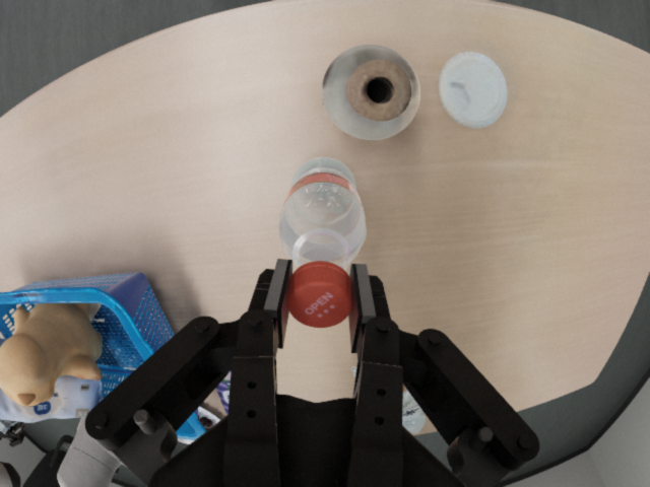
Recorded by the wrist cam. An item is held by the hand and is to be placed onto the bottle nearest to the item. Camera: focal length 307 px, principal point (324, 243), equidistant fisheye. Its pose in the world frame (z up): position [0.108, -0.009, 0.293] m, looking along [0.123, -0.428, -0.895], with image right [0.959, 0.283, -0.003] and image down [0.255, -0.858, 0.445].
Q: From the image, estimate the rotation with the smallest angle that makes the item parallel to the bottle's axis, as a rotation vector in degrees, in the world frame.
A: [-6, -1, 0]

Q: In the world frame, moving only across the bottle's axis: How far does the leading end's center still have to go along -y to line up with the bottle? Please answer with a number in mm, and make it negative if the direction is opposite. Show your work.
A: Move right ≈ 0.2 mm, along [0.97, 0.25, 0.00]
Move to the far side ≈ -1.9 mm, along [0.25, -0.97, 0.00]
y: 0.2 × 0.25 + -1.9 × -0.97 = 1.9 mm
=> -1.9

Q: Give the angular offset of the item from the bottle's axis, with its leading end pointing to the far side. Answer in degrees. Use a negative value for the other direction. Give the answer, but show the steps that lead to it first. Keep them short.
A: If it were straight, the item would be seen about 34° from end-on
It's seen about 40° from end-on
Its rear end leans 40 - 34 = 6° to the far side, so its leading end points to the near side
=> -6

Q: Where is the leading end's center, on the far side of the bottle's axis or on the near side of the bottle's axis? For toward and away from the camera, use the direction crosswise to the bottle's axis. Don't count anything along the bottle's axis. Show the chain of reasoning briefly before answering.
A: Leading end at (320, 285), bottle at (321, 256)
Gap along the axis ≈ 25.4 mm
Pushed straight on, it lands at (321, 259)
Its miss has a component of 3.1 px to the far side
Scale that way ≈ 1.61 px/mm
Offset = 3.1 / 1.61 = 1.9 mm
=> Far side

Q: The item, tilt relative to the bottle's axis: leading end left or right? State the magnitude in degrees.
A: 1 degree right

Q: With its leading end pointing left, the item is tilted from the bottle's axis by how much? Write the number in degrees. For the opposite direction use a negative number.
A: -1
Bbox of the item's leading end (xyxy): [290, 260, 351, 307]
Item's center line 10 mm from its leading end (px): (319, 300)
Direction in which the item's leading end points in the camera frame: [0.02, -0.53, 0.85]
